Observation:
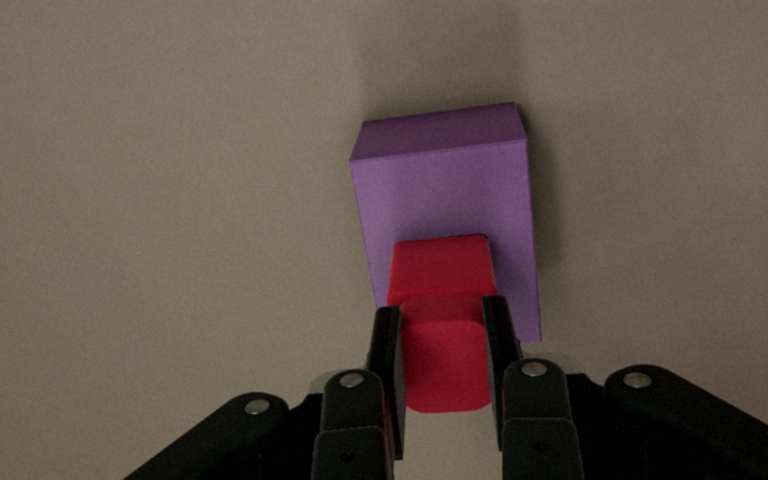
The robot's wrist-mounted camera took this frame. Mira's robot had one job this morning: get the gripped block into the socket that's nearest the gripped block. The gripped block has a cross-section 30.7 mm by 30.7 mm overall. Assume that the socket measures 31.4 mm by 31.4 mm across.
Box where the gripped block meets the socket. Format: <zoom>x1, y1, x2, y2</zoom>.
<zoom>320, 120, 640, 440</zoom>
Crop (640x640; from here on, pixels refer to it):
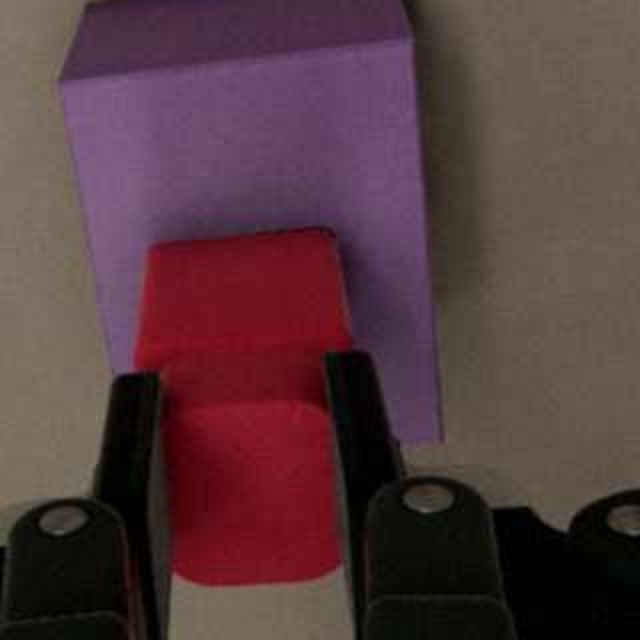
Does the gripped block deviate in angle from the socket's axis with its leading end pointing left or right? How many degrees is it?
Left, 1°
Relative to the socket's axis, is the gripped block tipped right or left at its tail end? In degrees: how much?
Right, 1°
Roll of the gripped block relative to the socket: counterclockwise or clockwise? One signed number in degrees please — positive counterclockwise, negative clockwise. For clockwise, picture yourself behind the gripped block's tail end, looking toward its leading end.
-2
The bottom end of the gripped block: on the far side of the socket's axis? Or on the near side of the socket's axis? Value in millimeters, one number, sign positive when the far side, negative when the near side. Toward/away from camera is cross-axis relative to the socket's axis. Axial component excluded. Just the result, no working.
-1.6
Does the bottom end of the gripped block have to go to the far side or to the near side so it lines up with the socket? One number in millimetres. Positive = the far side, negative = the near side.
1.6
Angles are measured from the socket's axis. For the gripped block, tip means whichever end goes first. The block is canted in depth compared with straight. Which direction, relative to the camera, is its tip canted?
Away from the camera
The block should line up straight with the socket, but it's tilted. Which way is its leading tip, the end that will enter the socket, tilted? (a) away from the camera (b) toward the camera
a
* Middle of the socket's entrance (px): (249, 320)
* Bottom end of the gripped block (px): (246, 322)
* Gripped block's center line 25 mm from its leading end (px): (248, 391)
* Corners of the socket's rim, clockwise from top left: (142, 245), (336, 224), (353, 391), (169, 408)
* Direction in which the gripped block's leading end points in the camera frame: [0.07, -0.35, 0.94]
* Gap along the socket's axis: 3.8 mm
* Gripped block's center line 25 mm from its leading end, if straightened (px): (246, 405)
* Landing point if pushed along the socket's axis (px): (246, 311)
